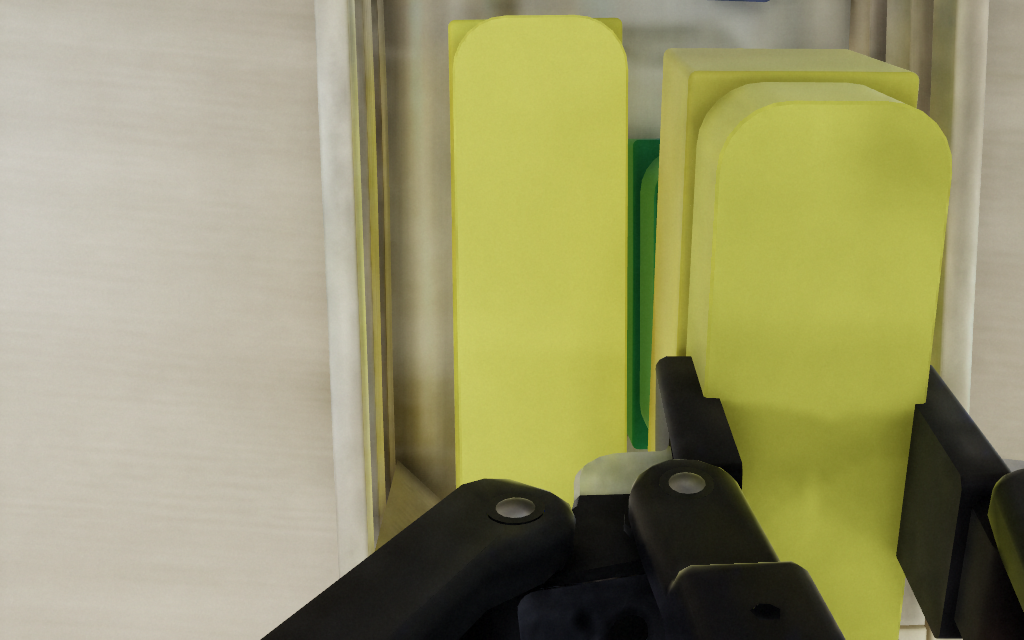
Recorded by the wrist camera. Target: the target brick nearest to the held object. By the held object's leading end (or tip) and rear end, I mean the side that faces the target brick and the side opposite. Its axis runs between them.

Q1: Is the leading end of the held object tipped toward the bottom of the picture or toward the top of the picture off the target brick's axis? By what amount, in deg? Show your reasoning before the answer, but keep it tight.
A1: Leading end at [740, 321]
50 mm back along its center line: [796, 431]
If it were straight, that would be at [816, 380]
The difference has a component of 52.5 px toward the bottom of the picture
At about 7.16 px/mm, that's 52.5 / 7.16 = 7.3 mm
Its rear end leans asin(7.3 / 50) = 8° that way, so its leading end points toward the top of the picture
Final answer: up, 8 degrees
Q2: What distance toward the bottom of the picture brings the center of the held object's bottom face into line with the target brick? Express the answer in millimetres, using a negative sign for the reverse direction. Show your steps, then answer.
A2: Leading end at [740, 321], target brick at [730, 313]
Gap along the axis ≈ 7.7 mm
Pushed straight on, it lands at [732, 314]
Its miss has a component of 1.1 px toward the bottom of the picture
Scale that way ≈ 5.39 px/mm
Offset = 1.1 / 5.39 = 0.2 mm
Final answer: -0.2
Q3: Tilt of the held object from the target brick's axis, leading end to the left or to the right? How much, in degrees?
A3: right, 3 degrees
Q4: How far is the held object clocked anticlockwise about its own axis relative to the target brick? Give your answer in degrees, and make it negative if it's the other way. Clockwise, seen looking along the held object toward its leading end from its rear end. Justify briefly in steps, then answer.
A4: Across its leading end, its midline runs from [652, 320] to [829, 322]
Matched to the target brick, that would run from [652, 321] to [829, 321]
So it's rolled about 1° clockwise
Final answer: -1
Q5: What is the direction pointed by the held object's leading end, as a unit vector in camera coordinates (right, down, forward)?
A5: [0.03, -0.30, 0.95]
